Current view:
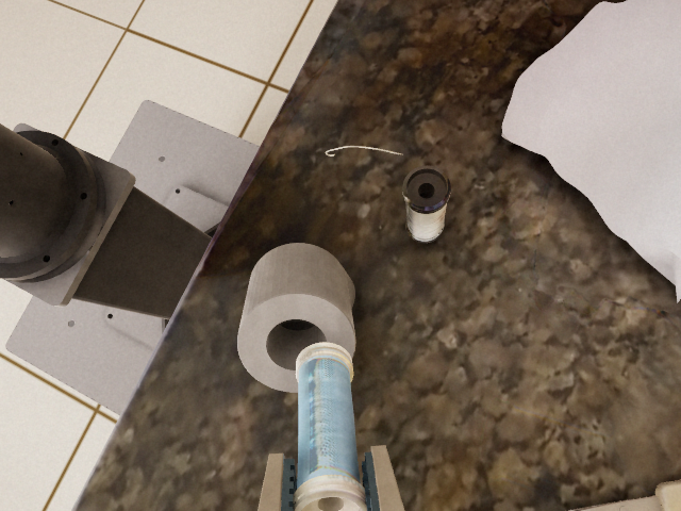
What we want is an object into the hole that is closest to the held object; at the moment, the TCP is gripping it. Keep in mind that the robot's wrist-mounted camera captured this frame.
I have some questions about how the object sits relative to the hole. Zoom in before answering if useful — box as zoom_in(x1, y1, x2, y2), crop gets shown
zoom_in(180, 201, 490, 511)
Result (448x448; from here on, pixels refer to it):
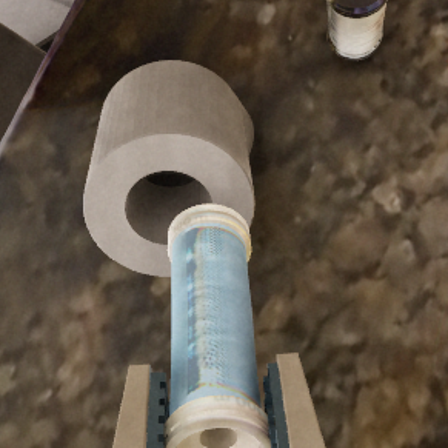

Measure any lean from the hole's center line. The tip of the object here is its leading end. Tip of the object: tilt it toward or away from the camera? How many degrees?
Away, 6°

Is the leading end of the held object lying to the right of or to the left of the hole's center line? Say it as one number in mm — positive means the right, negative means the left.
10.1

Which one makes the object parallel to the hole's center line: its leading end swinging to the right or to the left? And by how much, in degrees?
0°

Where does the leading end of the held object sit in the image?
[208, 234]

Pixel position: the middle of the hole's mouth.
[169, 208]

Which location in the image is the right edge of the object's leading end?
[249, 233]

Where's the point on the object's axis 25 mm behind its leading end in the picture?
[212, 309]

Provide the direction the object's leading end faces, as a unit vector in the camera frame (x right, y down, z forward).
[-0.06, -0.50, 0.86]

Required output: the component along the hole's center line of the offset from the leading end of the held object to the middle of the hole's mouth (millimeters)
12.2

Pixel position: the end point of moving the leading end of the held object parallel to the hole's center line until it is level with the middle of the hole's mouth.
[207, 207]
